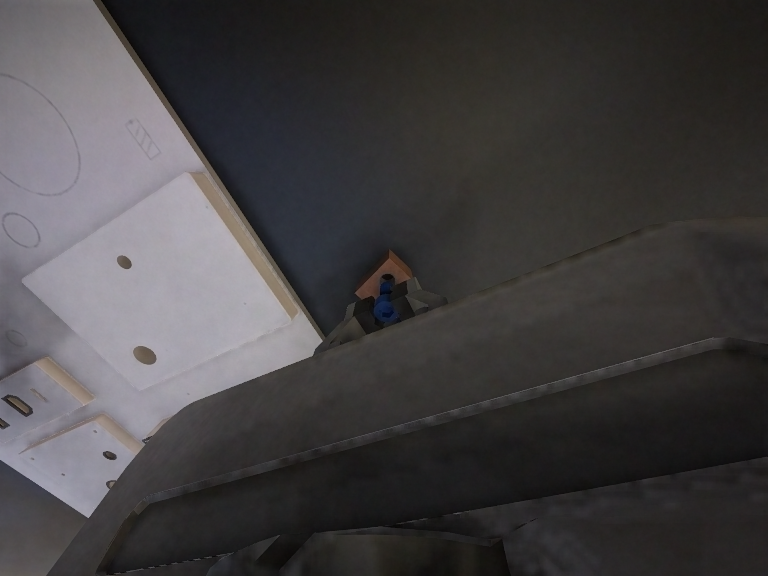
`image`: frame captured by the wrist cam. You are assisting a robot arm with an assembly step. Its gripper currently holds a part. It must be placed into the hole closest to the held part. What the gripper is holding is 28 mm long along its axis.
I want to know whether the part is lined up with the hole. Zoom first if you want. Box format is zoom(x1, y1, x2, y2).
zoom(330, 240, 430, 340)
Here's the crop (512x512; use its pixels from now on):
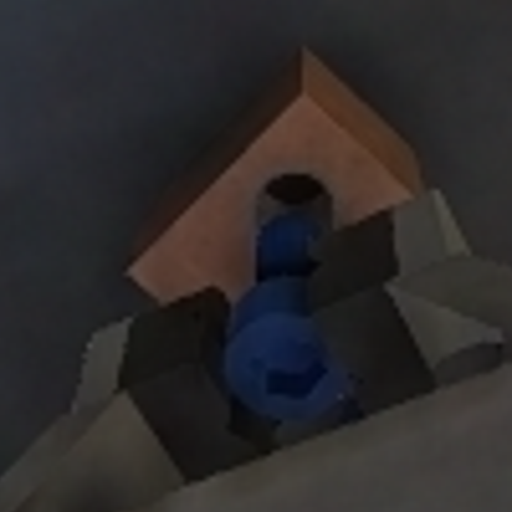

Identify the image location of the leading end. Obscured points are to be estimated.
(291, 243)

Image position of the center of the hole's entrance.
(292, 212)

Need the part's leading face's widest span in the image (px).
69 px

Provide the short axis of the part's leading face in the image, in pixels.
60 px

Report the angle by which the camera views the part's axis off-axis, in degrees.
27.3°

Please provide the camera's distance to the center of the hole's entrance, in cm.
15.1 cm

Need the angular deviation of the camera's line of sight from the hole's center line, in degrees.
19.7°

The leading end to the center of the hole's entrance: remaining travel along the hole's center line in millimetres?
2 mm

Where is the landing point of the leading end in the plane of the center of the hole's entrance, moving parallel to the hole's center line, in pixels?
(291, 237)

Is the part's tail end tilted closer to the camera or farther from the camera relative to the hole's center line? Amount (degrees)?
Farther, 6.2°

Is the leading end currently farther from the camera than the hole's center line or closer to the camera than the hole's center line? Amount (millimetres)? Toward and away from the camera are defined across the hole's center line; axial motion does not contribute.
Farther, 3 mm

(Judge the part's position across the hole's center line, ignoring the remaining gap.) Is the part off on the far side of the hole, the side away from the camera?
Yes

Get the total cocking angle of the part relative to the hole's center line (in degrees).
6.2°
